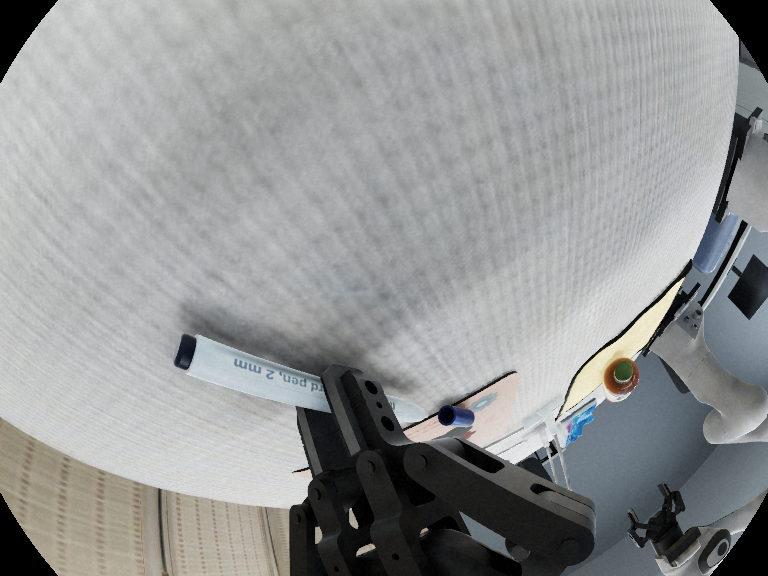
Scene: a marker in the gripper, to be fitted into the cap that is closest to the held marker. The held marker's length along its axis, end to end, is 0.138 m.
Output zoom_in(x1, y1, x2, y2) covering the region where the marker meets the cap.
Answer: zoom_in(380, 360, 480, 460)
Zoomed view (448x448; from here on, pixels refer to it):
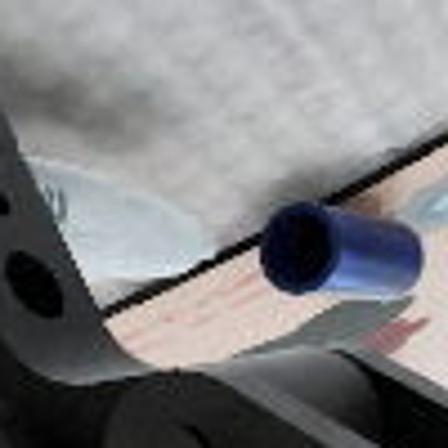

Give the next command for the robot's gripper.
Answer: Shift the marker 2.0 mm toward the top of the picture and 5.6 mm to the far side. Then push it straight in.
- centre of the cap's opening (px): (298, 248)
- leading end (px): (208, 248)
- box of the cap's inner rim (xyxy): [266, 211, 331, 284]
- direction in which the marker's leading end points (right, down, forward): [0.66, 0.41, 0.63]
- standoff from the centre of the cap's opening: 32.2 mm
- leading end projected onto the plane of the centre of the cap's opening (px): (327, 264)
